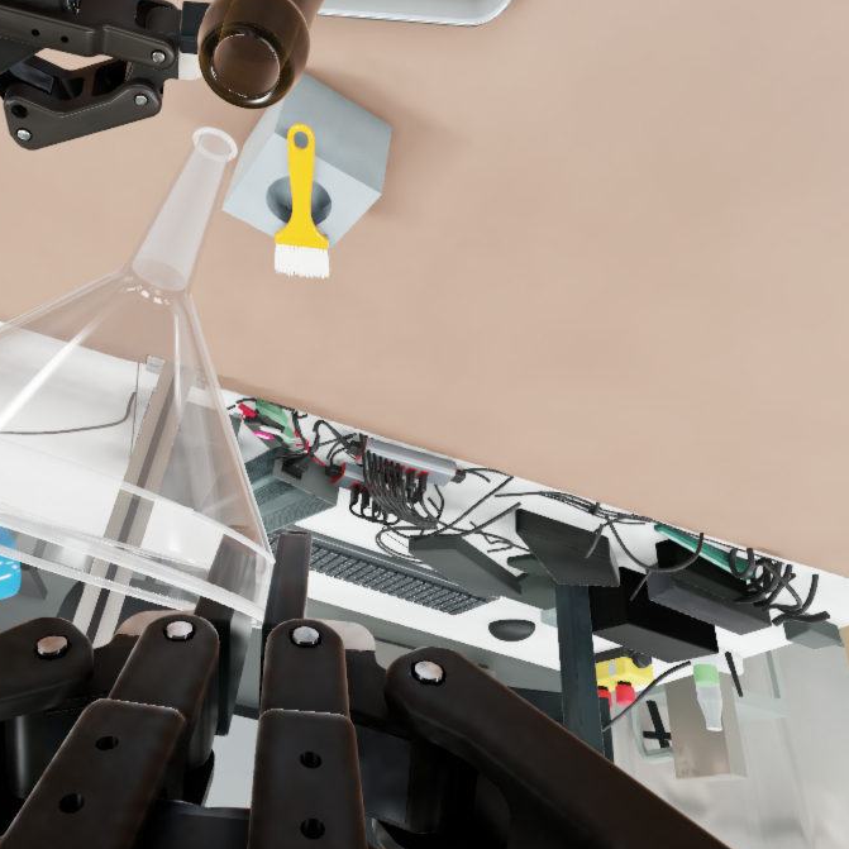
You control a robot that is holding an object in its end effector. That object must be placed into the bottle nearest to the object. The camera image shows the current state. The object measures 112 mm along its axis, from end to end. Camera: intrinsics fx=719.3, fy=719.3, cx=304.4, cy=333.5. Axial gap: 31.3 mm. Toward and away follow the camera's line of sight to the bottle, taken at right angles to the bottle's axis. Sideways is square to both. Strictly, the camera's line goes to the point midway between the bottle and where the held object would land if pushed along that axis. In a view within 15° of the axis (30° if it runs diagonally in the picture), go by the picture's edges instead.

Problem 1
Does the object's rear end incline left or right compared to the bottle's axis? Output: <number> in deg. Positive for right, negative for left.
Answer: -2

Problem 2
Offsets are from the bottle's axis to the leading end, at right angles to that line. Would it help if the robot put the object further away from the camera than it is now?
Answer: No

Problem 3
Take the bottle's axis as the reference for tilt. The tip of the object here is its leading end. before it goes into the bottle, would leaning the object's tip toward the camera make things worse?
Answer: yes
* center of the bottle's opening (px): [245, 68]
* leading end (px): [216, 142]
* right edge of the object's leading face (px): [237, 152]
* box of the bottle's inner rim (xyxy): [211, 35, 279, 98]
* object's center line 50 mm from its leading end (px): [148, 300]
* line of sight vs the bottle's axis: 35°
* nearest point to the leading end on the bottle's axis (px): [220, 134]
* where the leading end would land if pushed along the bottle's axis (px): [241, 75]
